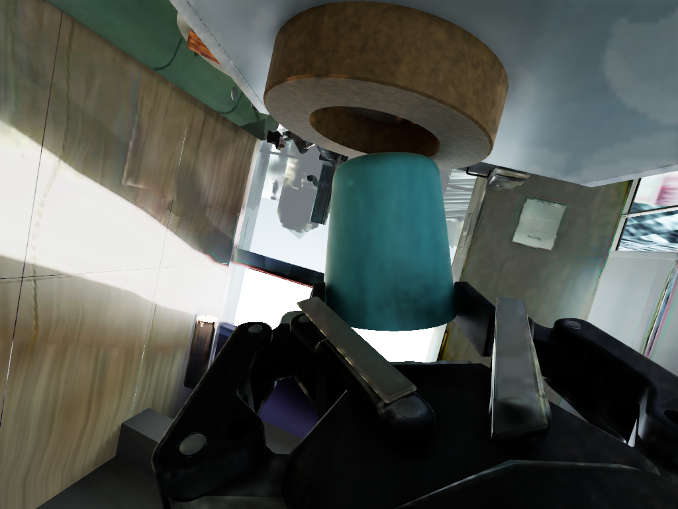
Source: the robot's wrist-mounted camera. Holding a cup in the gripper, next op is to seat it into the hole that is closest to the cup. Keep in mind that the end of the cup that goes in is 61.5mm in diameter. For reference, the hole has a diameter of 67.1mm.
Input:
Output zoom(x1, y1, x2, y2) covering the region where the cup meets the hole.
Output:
zoom(210, 60, 510, 360)
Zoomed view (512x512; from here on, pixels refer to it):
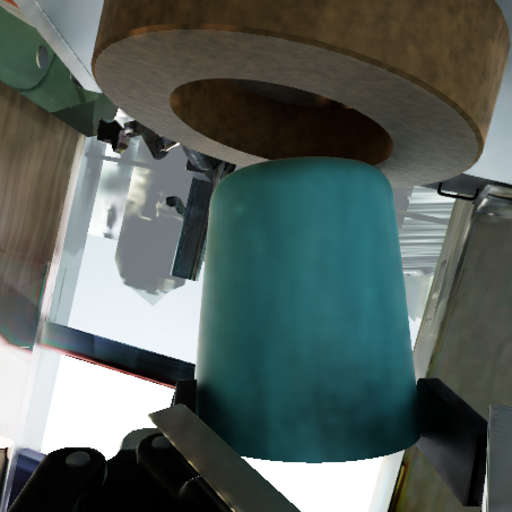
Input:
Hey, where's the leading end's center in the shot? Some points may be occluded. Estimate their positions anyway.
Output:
[298, 172]
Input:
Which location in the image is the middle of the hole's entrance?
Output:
[279, 131]
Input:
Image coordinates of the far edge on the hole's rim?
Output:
[274, 160]
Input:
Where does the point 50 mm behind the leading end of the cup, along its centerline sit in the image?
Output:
[300, 324]
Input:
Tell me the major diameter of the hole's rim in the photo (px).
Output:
230 px
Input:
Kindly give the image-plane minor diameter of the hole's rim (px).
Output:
75 px
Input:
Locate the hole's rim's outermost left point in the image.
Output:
[170, 107]
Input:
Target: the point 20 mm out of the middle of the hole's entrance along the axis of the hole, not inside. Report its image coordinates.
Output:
[263, 198]
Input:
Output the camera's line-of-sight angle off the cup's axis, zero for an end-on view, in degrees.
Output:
78°
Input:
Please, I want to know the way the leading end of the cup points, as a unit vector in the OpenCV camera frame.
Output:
[-0.03, -1.00, -0.09]
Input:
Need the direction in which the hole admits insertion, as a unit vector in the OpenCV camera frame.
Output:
[0.23, -0.97, -0.09]
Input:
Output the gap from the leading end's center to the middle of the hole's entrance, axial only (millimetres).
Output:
6.6 mm
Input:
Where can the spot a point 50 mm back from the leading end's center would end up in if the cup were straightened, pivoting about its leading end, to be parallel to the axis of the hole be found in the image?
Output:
[262, 320]
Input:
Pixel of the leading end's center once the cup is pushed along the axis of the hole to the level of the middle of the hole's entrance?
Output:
[303, 151]
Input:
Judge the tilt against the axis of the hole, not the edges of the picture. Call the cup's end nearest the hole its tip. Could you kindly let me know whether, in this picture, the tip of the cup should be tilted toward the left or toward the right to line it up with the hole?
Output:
The tip should be tilted toward the right.
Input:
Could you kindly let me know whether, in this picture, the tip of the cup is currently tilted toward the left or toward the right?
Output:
The tip is tilted toward the left.
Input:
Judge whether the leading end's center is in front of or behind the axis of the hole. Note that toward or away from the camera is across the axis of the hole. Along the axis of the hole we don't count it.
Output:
Behind
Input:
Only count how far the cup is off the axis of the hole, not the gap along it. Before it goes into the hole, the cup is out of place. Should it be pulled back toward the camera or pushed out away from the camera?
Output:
Pulled back
